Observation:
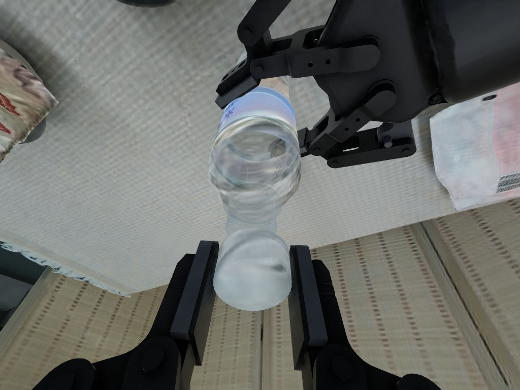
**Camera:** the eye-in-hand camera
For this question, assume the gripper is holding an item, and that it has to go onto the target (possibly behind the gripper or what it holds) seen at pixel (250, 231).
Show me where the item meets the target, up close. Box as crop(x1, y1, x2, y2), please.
crop(190, 190, 360, 360)
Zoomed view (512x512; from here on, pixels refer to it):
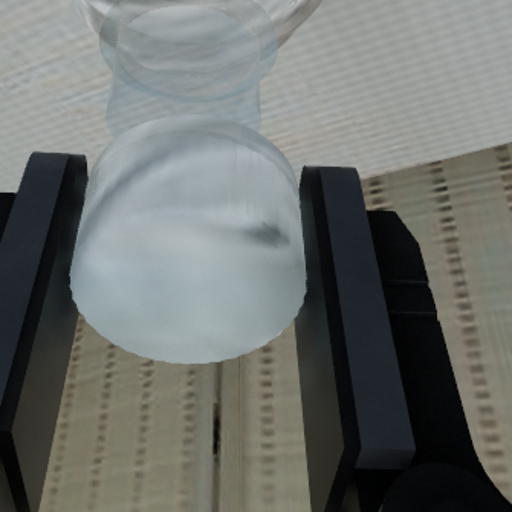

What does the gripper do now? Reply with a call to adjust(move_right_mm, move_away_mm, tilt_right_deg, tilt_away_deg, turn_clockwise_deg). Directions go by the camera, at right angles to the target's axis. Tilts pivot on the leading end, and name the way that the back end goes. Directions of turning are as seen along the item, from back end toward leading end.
adjust(-2.3, 2.9, -1, 15, 0)
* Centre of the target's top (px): (183, 124)
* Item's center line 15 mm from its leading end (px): (189, 286)
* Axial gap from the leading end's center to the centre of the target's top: 15 mm
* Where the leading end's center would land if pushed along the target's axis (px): (198, 114)
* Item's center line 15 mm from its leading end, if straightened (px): (186, 302)
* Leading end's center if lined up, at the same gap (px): (176, 207)
